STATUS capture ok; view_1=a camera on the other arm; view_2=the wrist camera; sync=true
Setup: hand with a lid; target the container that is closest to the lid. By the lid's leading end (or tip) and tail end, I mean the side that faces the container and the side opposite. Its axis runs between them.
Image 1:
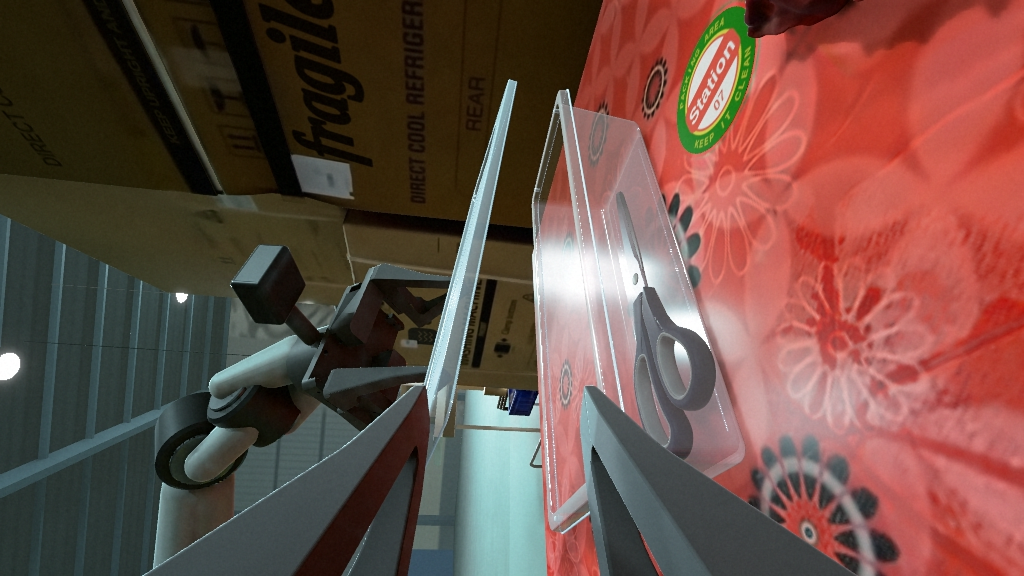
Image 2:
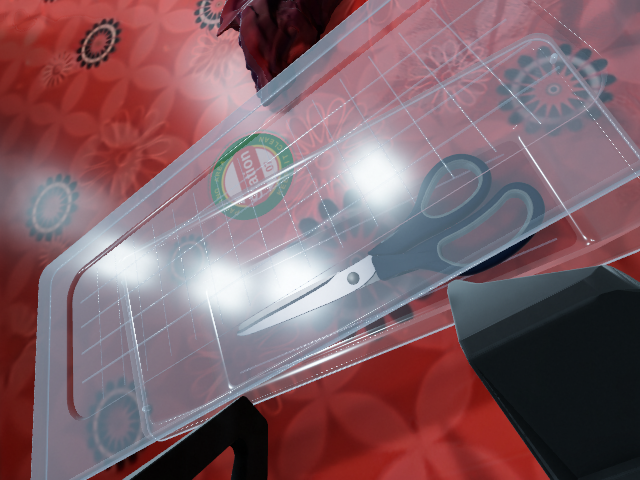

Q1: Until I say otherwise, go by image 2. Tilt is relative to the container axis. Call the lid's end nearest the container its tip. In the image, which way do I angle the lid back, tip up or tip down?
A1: Tip up
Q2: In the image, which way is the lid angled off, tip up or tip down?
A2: Tip down
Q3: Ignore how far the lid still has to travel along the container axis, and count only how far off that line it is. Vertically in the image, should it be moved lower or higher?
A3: Higher
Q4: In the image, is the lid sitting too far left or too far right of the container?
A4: Left
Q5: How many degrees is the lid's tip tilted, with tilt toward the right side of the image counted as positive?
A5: 10°
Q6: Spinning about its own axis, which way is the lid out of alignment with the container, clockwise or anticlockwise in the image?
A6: It's out anticlockwise.
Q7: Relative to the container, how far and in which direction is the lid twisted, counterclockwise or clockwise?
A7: It's twisted 4° counterclockwise.
